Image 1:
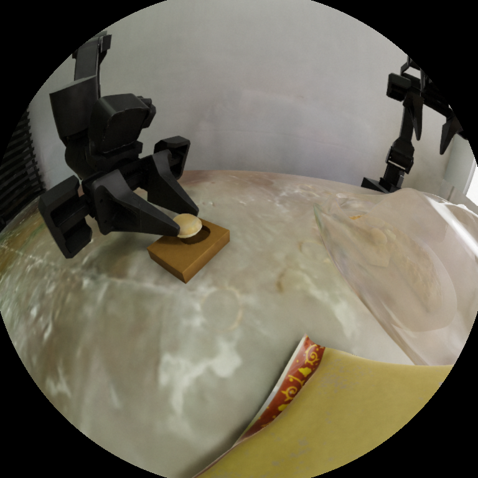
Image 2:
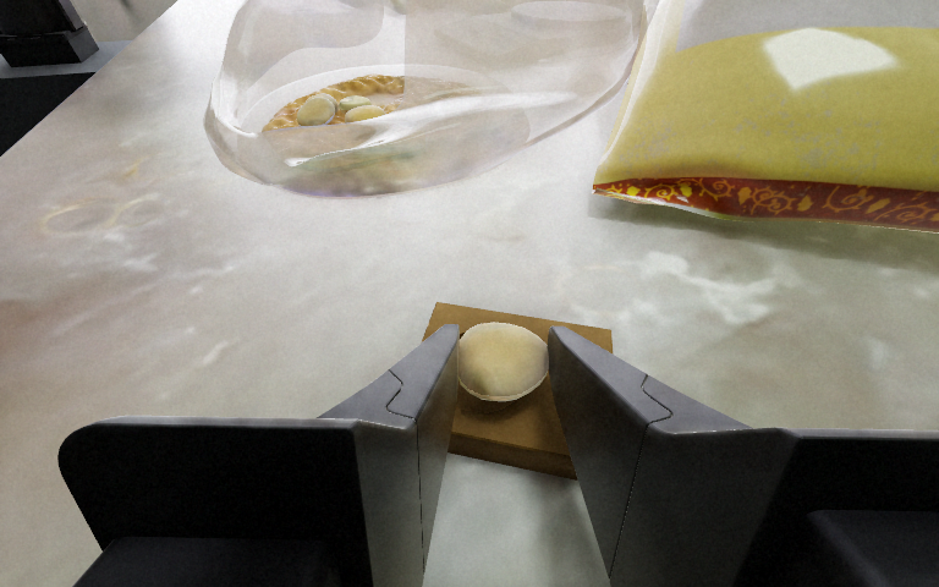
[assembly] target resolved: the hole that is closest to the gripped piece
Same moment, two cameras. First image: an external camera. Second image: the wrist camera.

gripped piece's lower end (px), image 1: [186, 228]
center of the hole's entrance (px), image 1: [193, 233]
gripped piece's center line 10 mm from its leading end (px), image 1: [185, 220]
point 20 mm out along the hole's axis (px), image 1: [190, 214]
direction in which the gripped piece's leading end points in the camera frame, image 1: [-0.17, 0.72, 0.67]
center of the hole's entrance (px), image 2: [484, 368]
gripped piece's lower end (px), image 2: [500, 368]
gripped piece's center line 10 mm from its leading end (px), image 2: [502, 344]
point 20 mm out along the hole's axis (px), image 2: [487, 327]
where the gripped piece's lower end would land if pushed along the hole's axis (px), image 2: [498, 380]
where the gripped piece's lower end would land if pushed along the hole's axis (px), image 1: [187, 234]
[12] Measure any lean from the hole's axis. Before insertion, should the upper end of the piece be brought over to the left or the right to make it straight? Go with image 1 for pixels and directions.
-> left
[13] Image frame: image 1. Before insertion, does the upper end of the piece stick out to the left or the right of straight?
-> right
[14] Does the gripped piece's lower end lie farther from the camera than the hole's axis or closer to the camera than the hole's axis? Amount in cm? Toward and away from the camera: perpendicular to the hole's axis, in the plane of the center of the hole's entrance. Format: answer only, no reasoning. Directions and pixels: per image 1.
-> closer, 0.04 cm
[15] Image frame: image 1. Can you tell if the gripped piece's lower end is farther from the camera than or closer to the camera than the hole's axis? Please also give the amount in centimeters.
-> closer, 0.04 cm
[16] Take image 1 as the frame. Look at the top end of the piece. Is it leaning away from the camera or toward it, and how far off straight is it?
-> Toward the camera, 5 degrees
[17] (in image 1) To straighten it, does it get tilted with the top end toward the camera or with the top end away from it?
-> Top away
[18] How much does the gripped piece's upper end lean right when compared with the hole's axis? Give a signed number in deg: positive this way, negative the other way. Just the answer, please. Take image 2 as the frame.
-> -1
